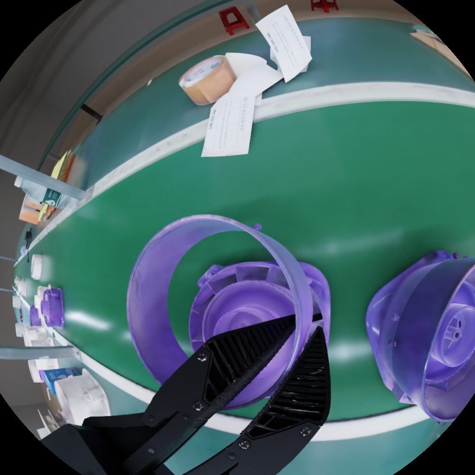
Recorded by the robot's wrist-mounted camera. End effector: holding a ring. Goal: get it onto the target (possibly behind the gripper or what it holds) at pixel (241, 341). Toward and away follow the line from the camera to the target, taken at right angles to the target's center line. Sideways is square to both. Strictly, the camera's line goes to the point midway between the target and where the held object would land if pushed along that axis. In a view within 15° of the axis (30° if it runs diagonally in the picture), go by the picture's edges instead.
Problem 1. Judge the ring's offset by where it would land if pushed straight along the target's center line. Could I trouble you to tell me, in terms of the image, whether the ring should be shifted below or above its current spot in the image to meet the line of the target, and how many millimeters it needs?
Below, 27.4 mm
